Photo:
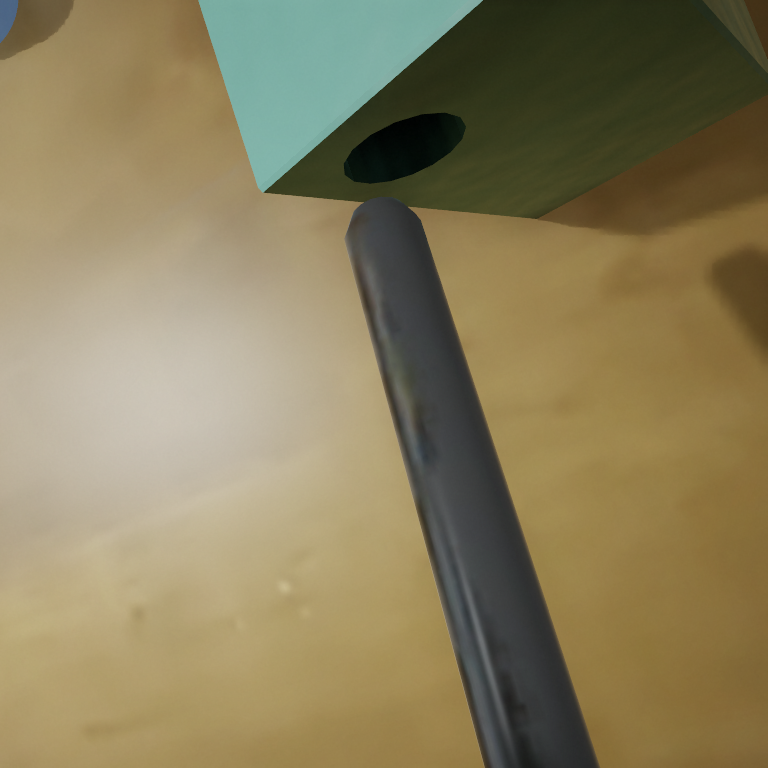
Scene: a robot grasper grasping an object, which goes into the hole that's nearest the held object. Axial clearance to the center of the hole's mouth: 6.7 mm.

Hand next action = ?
Tilt the object's back end 16° away from the viewer, pivoting on its leading end. Move the object 4.4 mm to the right and 4.7 mm away from the viewer. Then guide it straight in.
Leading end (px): [377, 214]
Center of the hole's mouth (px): [404, 151]
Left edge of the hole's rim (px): [344, 174]
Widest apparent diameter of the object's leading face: 70 px
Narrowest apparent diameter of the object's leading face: 42 px
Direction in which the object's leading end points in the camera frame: [-0.24, -0.90, 0.35]
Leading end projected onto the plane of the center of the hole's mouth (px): [354, 147]
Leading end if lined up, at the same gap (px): [426, 213]
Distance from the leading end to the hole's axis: 6.4 mm
